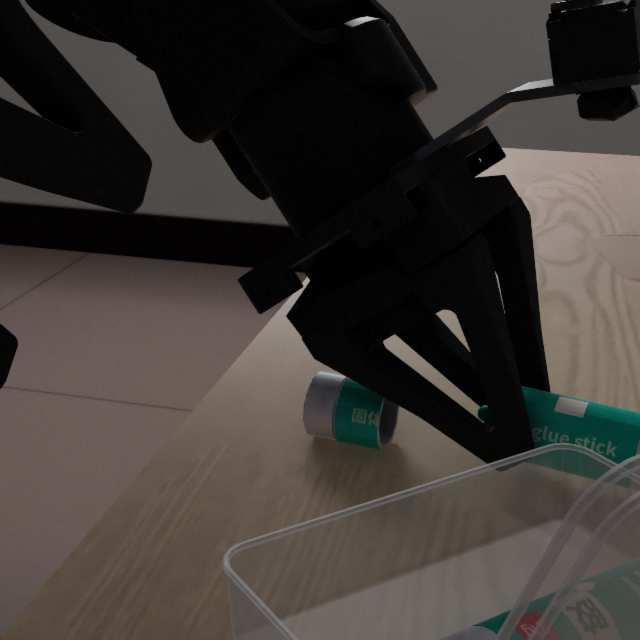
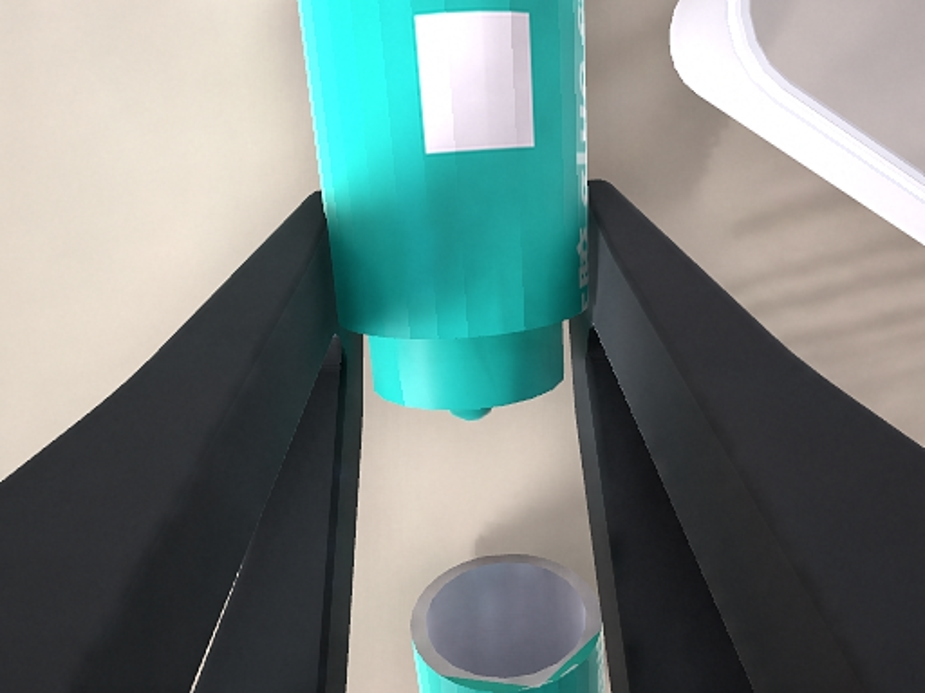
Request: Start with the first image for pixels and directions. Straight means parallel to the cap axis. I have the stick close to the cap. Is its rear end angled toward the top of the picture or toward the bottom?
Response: Bottom
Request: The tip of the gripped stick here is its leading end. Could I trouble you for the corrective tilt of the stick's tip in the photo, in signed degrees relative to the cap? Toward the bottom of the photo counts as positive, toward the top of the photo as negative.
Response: +3°
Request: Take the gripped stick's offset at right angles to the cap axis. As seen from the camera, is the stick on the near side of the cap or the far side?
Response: near
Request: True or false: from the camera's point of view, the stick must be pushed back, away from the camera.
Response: True
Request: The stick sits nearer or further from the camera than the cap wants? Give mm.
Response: Nearer, 1.9 mm.
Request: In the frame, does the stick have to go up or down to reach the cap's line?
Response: It has to go down in the frame.
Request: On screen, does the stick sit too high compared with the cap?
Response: Yes
